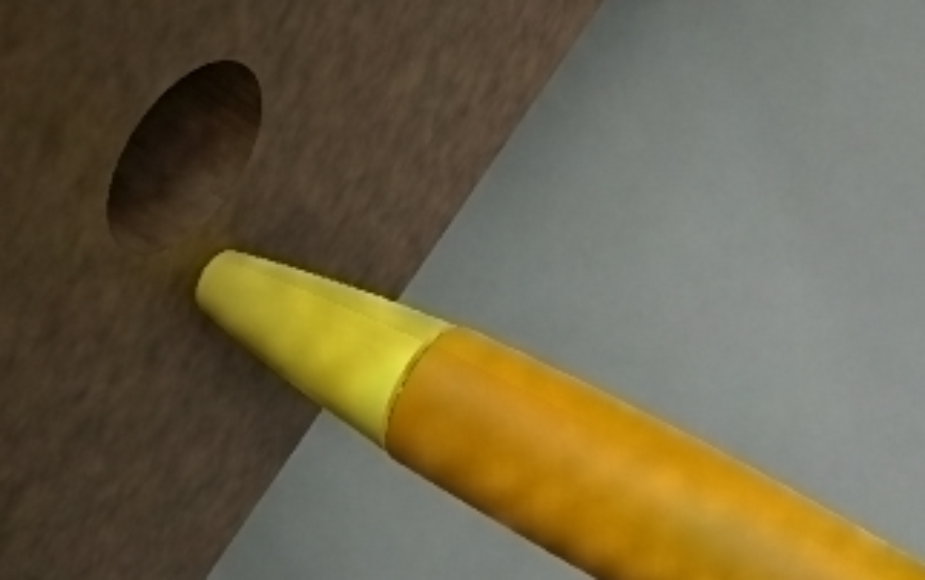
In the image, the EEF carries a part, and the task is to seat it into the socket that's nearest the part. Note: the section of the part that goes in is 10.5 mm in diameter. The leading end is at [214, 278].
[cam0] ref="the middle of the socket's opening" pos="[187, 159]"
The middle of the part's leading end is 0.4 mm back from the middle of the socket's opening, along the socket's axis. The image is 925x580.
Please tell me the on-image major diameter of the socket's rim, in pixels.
220

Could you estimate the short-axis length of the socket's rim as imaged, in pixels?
115

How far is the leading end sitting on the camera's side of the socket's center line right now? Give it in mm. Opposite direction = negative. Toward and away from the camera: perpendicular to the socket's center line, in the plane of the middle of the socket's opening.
-10.0

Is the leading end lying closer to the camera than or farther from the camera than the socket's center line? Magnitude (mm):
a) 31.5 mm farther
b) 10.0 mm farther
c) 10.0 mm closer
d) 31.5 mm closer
b

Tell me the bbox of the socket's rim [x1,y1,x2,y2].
[107, 60, 262, 254]

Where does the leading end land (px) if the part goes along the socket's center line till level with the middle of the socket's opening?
[209, 275]

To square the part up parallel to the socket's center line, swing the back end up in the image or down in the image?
Down

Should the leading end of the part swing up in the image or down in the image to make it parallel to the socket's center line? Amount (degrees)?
4° up

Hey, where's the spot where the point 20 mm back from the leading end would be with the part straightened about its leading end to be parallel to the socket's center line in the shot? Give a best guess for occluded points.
[473, 443]

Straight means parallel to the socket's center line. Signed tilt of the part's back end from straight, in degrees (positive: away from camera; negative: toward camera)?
+2°

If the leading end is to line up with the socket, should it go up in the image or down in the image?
Up

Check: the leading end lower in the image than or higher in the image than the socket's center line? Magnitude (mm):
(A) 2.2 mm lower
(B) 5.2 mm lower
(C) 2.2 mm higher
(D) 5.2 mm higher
B

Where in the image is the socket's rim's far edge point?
[232, 190]

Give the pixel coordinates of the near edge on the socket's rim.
[137, 124]

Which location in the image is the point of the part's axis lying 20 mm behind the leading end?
[488, 424]

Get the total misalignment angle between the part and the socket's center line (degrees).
5
